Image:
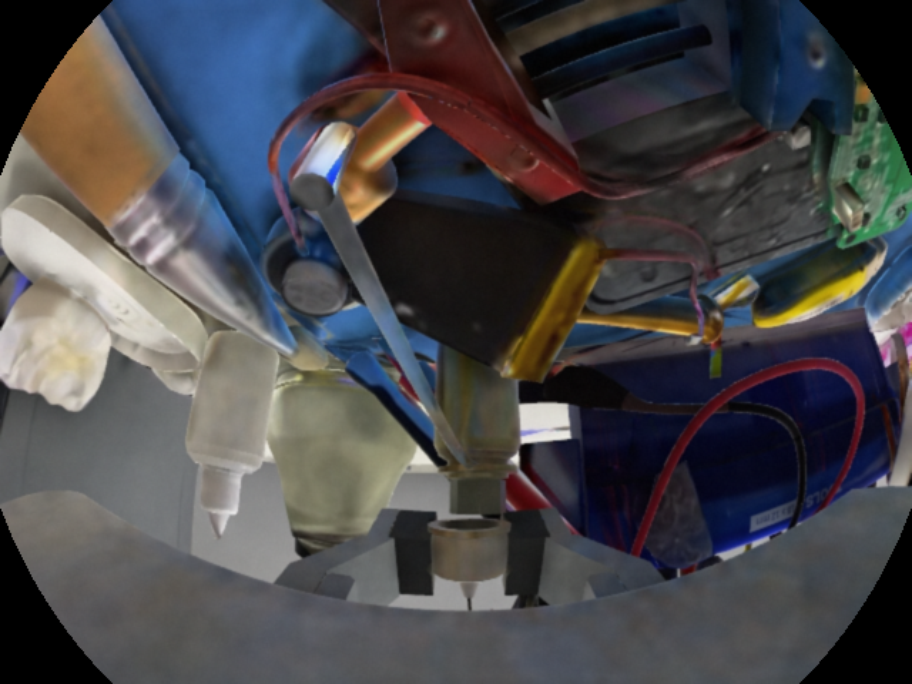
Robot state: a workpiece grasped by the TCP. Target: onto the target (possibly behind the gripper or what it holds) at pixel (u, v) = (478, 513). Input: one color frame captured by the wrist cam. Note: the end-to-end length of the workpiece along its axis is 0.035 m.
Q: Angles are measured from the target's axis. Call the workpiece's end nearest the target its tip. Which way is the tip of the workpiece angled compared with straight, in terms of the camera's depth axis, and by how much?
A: Toward the camera, 5°
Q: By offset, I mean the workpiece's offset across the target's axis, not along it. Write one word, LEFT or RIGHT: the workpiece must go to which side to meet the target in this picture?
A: RIGHT
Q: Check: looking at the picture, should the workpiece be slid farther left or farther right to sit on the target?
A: Farther right
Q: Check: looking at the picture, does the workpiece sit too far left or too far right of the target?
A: Too far left
